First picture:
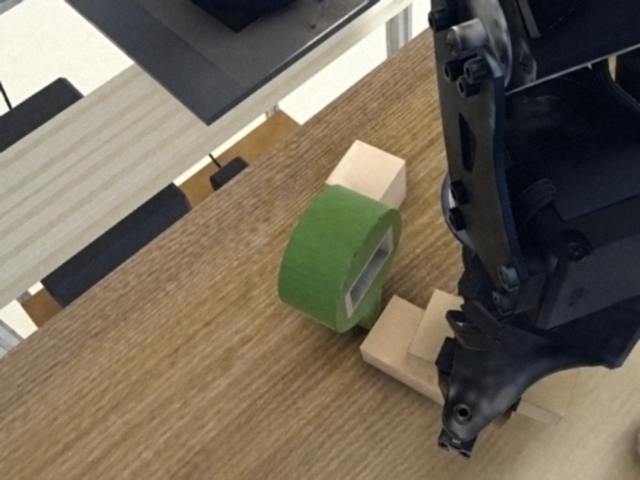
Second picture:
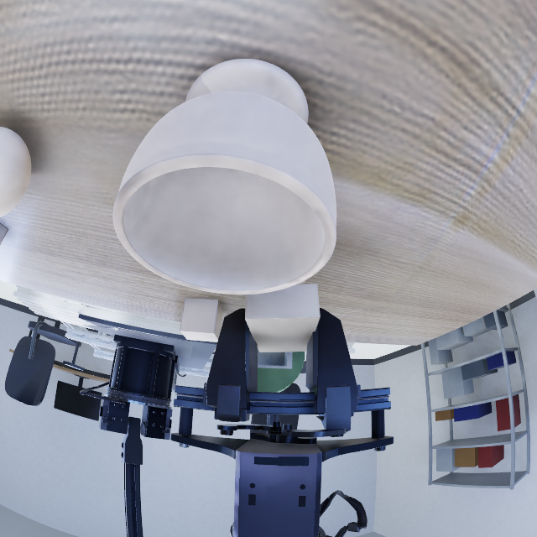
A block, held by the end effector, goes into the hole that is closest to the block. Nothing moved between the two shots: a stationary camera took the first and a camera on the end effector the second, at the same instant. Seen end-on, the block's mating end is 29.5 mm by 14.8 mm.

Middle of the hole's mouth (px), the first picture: (370, 271)
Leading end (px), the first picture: (420, 326)
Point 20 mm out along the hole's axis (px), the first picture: (413, 292)
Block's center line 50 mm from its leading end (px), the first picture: (546, 376)
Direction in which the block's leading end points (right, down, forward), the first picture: [-0.89, -0.33, 0.32]
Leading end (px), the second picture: (283, 340)
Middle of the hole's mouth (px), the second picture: (264, 353)
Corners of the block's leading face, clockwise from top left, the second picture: (259, 328), (307, 327), (308, 351), (259, 352)
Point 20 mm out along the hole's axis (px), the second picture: (265, 347)
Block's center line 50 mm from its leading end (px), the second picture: (282, 310)
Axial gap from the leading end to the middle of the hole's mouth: 29.1 mm
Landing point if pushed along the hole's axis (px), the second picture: (280, 350)
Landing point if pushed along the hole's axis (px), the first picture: (357, 295)
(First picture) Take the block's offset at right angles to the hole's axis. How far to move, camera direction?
2.0 mm away from the camera.
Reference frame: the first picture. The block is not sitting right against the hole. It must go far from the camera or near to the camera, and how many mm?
Far from the camera, by 2.0 mm.
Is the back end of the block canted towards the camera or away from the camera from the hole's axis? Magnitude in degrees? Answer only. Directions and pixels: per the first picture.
Away, 2 degrees
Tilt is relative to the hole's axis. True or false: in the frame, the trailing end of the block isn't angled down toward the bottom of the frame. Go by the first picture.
True
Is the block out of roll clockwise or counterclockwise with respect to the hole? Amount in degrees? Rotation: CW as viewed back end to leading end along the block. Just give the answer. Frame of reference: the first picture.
Counterclockwise, 2 degrees
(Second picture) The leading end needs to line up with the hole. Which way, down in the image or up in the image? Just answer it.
Down
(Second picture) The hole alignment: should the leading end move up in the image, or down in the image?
Down
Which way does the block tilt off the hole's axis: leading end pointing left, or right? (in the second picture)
Right
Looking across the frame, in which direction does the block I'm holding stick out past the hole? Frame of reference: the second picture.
To the right.
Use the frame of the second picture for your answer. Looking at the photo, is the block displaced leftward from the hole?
No
